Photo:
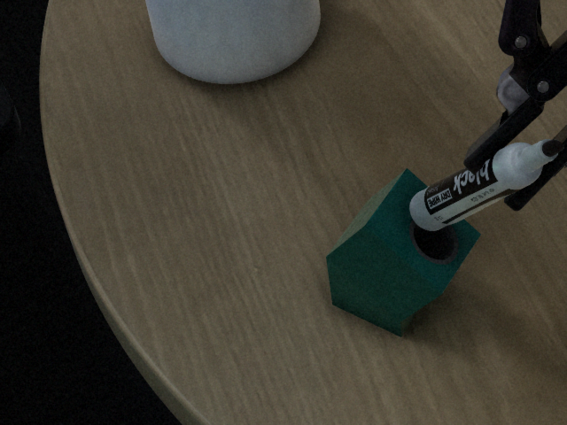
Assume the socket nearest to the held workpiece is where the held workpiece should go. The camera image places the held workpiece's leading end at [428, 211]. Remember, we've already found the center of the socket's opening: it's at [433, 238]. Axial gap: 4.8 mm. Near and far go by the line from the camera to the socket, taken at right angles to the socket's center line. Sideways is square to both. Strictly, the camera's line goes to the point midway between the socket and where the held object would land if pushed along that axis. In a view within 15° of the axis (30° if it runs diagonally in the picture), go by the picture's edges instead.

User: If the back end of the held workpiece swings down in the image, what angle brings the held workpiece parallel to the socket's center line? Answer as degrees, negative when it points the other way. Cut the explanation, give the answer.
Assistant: -5

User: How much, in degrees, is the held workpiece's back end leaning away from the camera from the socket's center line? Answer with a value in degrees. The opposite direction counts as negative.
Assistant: -14

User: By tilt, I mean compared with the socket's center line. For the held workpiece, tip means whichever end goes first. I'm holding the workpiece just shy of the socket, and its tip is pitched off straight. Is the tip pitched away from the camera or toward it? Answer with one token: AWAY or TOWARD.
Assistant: AWAY

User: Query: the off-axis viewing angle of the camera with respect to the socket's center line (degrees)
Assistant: 39 deg

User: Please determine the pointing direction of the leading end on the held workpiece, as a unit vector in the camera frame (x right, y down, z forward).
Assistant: [-0.31, 0.20, 0.93]
